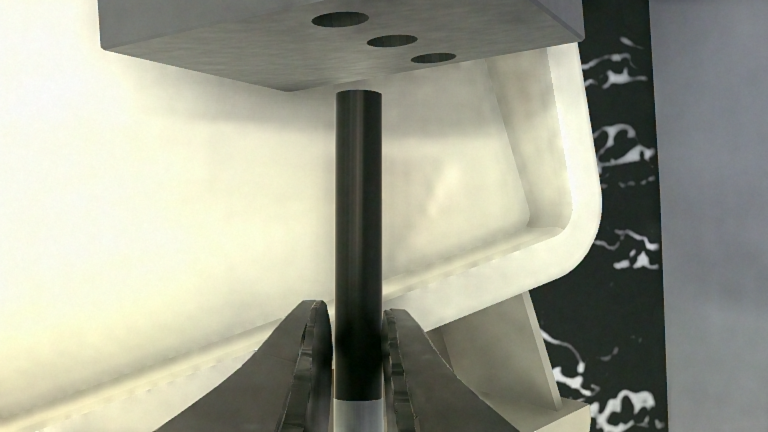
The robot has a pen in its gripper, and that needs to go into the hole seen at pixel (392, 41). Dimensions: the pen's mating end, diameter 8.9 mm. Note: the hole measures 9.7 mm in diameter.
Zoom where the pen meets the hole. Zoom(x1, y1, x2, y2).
zoom(200, 0, 460, 260)
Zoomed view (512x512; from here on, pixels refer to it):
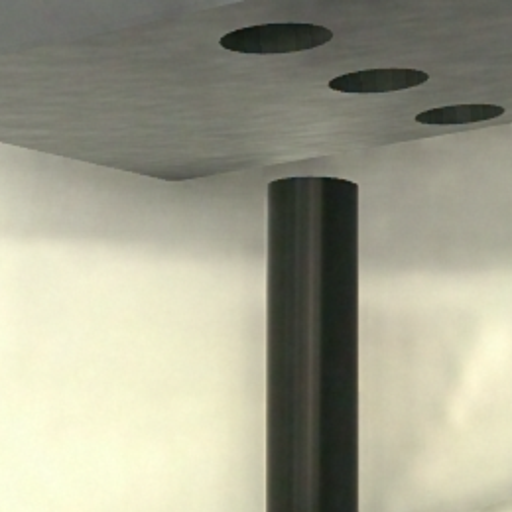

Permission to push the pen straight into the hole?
No. Tilt the pen's back end 4° right and 2° away from the camera, pivoting on its leading end. Shift the pen 0.7 cm right and 0.1 cm towards the camera. Then guide it straight in.
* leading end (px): (312, 186)
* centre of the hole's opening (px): (378, 81)
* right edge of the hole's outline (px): (429, 77)
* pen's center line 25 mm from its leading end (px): (312, 444)
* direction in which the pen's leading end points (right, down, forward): [0.00, -1.00, 0.07]
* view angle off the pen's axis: 78°
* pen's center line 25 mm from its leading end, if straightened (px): (331, 444)
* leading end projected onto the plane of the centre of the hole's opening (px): (304, 89)
